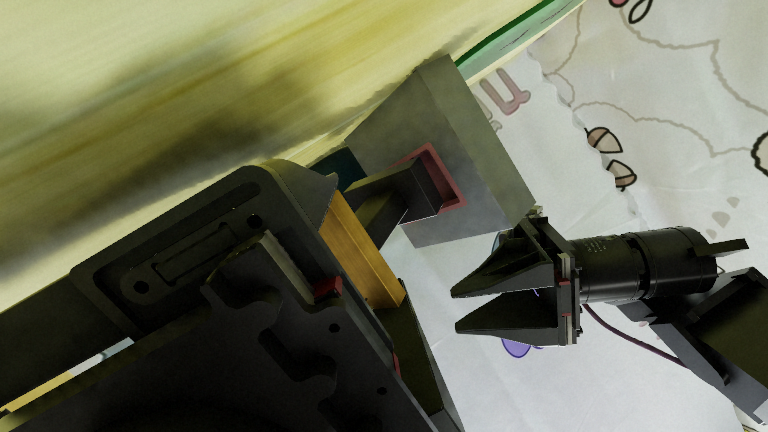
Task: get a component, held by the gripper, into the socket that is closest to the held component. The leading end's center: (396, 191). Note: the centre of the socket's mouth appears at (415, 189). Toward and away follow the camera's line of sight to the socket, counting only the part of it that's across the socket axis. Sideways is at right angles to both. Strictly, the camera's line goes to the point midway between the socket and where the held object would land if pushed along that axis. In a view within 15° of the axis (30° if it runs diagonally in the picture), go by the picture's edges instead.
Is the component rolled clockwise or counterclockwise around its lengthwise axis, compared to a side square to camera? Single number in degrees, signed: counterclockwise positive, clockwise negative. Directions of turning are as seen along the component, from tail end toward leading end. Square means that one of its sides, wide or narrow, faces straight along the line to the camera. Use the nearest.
-27

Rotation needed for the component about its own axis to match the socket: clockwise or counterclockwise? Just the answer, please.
Counterclockwise

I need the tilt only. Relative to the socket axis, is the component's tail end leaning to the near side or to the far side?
Near side

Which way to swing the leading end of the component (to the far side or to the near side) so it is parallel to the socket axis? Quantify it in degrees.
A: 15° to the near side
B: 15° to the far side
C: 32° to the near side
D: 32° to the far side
A

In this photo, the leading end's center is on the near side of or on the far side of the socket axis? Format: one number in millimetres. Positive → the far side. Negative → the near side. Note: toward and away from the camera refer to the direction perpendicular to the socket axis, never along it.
-5.8

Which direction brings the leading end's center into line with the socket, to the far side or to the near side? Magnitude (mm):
Far side, 5.8 mm

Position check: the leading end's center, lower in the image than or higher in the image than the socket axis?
Higher

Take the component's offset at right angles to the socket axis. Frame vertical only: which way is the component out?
Toward the top

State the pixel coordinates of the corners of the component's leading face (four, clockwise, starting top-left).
(353, 182), (420, 155), (445, 202), (377, 221)

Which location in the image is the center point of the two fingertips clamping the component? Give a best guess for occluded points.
(347, 244)

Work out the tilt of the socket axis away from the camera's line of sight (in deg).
51°

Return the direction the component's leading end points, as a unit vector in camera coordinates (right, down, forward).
[0.42, -0.56, 0.72]

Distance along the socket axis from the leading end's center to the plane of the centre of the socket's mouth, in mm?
16.8 mm

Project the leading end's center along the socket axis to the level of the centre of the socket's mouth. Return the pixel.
(414, 178)
